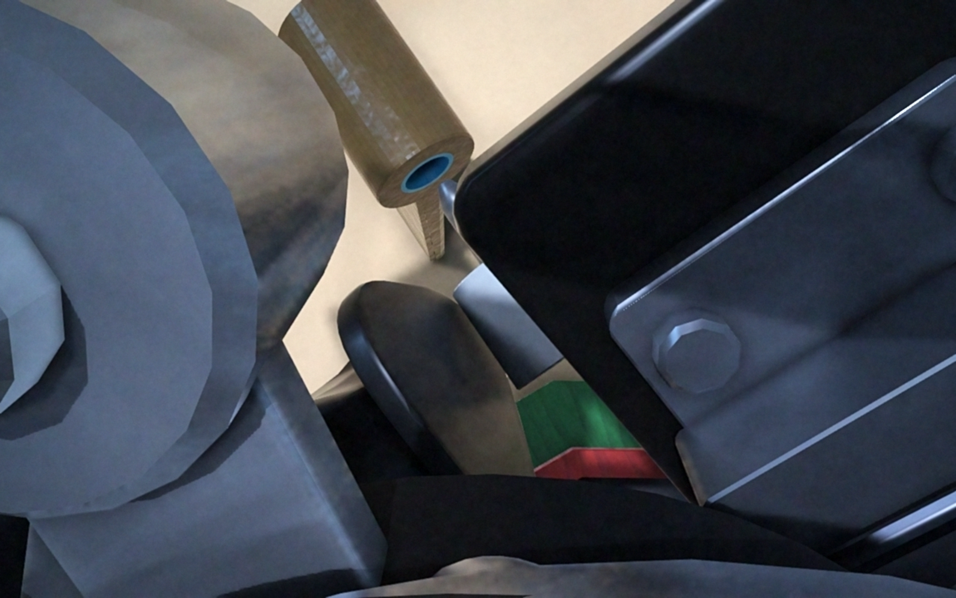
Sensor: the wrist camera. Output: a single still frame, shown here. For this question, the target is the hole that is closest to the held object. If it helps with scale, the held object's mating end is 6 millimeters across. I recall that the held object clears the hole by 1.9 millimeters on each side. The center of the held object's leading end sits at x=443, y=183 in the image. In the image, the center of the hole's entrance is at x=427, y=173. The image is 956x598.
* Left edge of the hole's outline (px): x=406, y=188
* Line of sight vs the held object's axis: 74°
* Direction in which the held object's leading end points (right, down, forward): [-0.56, -0.81, 0.14]
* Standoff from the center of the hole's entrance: 6 mm
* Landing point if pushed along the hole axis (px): x=425, y=155

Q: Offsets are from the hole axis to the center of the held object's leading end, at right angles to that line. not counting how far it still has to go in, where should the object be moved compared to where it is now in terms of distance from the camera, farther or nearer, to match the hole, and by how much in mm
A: farther, 8 mm

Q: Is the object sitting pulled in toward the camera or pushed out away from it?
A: Pulled in toward the camera, 8 mm.

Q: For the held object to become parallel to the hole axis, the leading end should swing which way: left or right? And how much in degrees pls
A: Right, 1°
